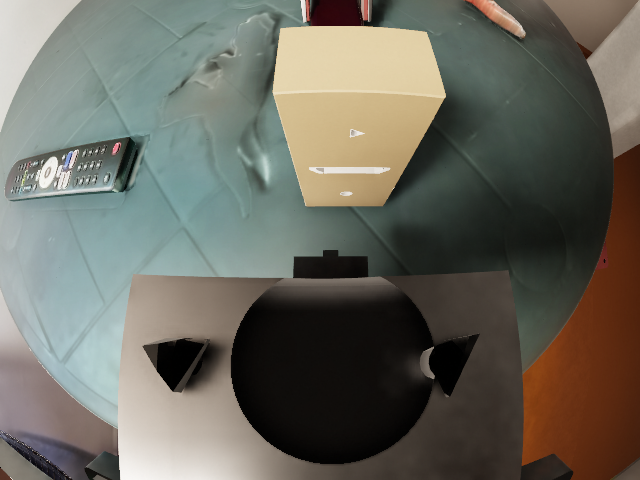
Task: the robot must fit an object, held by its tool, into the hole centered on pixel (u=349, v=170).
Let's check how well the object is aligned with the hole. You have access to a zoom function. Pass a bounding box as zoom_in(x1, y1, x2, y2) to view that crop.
zoom_in(210, 140, 420, 350)
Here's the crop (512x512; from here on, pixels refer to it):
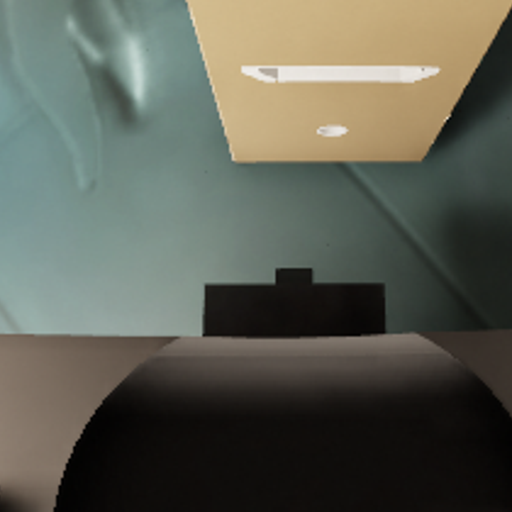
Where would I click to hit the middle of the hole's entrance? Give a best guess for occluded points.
(340, 73)
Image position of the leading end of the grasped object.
(294, 269)
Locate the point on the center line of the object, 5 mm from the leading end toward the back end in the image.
(294, 299)
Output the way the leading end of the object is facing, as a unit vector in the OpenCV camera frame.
[0.01, -0.94, 0.34]
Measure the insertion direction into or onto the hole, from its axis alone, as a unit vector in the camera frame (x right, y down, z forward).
[0.00, -0.98, 0.18]
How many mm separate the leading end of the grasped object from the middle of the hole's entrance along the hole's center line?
38.3 mm
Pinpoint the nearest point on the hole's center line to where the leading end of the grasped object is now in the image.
(345, 276)
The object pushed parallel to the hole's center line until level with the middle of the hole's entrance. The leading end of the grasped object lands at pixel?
(292, 53)
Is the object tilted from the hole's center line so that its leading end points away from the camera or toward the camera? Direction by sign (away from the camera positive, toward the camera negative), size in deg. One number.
10
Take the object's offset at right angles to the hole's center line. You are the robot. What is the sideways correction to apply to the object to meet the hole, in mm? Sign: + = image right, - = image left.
+8.7 mm
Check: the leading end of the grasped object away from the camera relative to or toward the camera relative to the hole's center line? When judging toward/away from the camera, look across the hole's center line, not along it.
Toward
